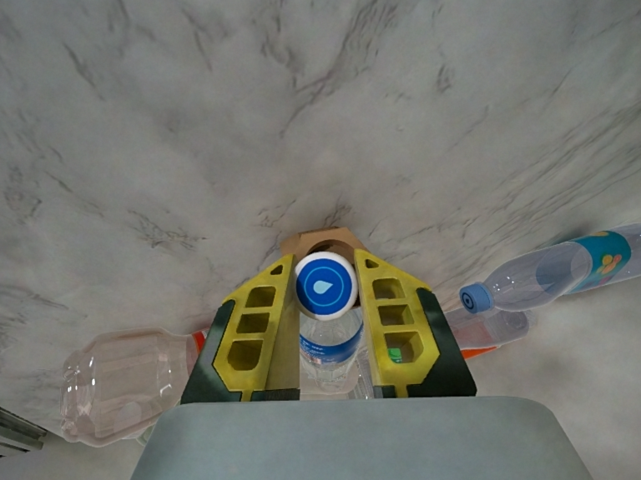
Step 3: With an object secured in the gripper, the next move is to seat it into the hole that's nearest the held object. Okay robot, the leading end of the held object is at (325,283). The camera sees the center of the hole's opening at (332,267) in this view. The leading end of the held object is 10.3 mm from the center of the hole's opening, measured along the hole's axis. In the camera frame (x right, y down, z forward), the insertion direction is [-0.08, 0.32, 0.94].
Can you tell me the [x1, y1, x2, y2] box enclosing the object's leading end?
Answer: [294, 251, 357, 315]
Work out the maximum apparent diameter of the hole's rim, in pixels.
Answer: 60
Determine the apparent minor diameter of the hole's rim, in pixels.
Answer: 58
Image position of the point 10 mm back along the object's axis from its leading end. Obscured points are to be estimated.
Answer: (324,285)
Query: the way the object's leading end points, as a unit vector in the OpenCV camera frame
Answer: [0.07, 0.07, 0.99]
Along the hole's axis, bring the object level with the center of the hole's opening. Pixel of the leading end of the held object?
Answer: (323,286)
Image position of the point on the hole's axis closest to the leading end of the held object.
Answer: (335,263)
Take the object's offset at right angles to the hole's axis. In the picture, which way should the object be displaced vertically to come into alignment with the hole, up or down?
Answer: Up
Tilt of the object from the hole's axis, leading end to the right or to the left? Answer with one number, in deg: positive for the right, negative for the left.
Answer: +8
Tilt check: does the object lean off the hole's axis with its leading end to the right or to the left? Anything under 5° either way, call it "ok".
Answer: Right
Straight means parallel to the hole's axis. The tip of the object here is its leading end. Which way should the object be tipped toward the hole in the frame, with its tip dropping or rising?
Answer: dropping
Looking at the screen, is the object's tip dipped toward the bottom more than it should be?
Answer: No
